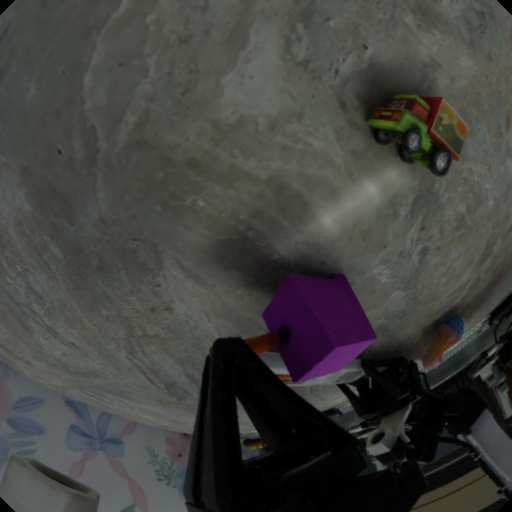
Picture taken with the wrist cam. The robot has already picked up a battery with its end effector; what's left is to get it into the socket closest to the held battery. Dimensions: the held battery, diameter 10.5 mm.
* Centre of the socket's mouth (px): (283, 335)
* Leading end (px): (274, 339)
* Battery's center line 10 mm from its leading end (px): (262, 343)
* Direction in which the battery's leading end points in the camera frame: [0.77, 0.01, 0.64]
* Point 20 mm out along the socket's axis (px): (256, 336)
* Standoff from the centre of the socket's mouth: 2.0 mm
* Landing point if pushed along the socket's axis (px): (277, 339)
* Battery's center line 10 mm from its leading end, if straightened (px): (261, 340)
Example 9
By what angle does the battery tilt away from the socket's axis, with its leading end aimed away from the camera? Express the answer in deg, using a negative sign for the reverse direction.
+4
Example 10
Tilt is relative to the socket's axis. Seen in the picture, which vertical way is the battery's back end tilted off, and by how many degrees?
Down, 9°
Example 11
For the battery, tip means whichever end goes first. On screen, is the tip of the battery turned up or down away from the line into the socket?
up
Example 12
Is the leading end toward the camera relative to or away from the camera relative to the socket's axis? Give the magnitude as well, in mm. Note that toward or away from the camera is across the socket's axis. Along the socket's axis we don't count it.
6.7 mm away
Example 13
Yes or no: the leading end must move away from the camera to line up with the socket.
No
